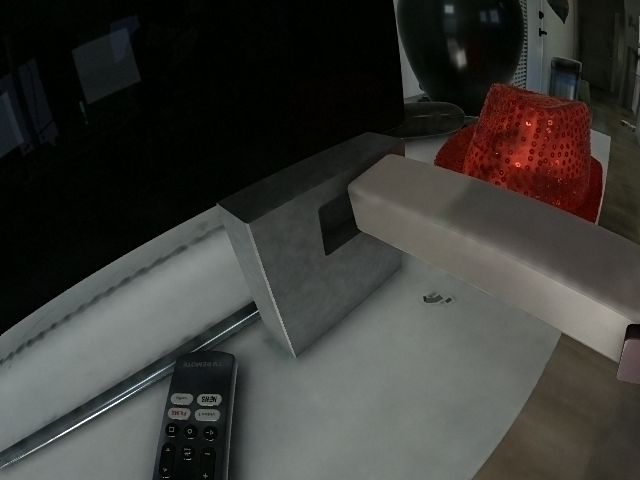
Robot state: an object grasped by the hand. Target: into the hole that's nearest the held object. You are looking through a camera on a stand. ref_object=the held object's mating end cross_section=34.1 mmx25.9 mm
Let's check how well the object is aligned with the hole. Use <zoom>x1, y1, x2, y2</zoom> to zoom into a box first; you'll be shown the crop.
<zoom>230, 30, 600, 400</zoom>
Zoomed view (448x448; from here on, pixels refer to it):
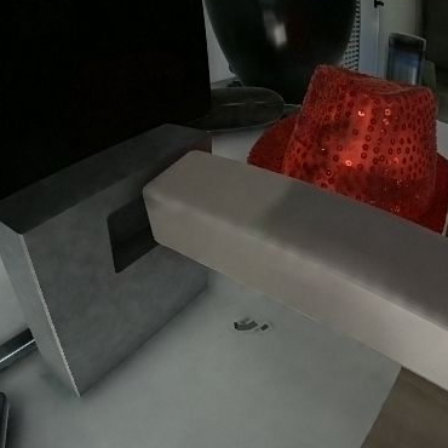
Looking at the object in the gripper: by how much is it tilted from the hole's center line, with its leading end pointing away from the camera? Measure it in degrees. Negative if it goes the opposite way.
+1
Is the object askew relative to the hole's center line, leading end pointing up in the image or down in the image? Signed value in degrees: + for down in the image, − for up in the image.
0
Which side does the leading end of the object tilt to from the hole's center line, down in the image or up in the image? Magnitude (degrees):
0 deg
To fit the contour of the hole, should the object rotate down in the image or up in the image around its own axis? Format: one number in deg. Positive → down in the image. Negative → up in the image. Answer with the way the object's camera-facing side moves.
-10
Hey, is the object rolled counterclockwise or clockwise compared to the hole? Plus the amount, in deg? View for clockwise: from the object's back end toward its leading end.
Counterclockwise, 10 deg
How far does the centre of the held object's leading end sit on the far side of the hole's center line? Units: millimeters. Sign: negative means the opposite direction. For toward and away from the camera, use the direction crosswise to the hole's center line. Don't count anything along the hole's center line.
+6
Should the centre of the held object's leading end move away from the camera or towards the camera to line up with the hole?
Towards
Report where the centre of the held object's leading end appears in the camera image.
[171, 193]
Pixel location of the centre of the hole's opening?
[144, 225]
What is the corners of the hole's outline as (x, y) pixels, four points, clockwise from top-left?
[105, 215], [171, 177], [173, 233], [115, 275]
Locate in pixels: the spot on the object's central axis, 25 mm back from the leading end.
[222, 212]
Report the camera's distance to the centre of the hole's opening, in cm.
14.7 cm
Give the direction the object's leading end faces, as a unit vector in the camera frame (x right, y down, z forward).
[-0.65, -0.38, 0.66]
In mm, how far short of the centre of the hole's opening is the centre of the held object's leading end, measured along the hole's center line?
2 mm
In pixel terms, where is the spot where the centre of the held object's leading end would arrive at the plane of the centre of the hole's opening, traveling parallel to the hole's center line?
[167, 191]
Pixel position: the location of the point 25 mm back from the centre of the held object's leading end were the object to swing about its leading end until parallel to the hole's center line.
[223, 212]
